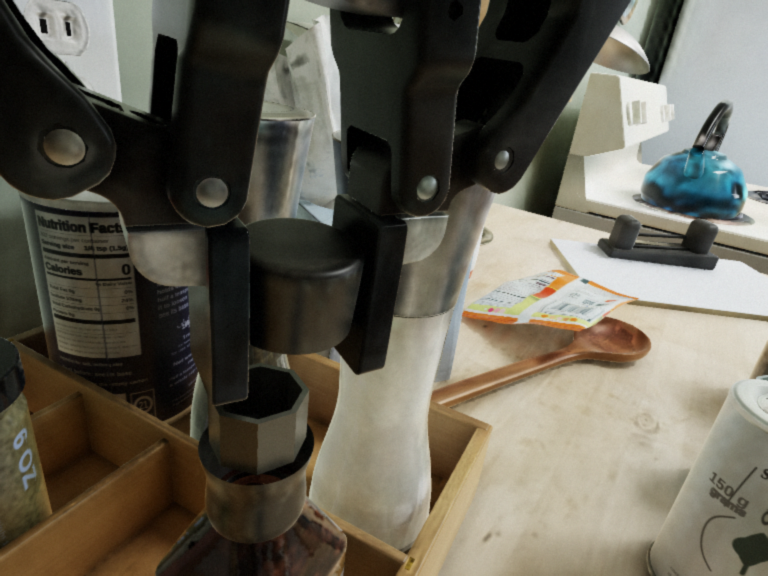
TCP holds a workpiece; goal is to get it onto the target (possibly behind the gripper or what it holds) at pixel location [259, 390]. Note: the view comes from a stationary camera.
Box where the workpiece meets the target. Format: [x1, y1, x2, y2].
[140, 180, 420, 460]
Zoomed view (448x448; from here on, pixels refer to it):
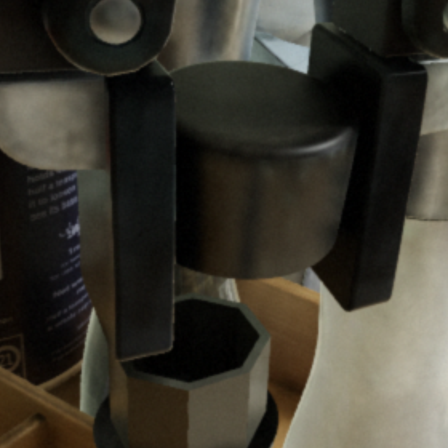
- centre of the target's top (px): (190, 337)
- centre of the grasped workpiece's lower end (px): (242, 219)
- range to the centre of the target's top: 11.8 cm
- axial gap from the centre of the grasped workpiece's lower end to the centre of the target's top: 16.6 mm
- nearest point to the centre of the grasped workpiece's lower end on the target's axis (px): (192, 234)
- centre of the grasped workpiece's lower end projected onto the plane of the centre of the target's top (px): (237, 318)

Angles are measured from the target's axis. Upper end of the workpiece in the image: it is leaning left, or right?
right

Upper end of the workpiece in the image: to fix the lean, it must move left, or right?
left

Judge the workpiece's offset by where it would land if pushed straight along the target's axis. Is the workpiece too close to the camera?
No.

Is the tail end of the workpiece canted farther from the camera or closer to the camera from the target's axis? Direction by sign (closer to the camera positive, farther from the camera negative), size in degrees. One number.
+5

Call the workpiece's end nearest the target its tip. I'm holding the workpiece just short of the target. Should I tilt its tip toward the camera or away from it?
Toward the camera.
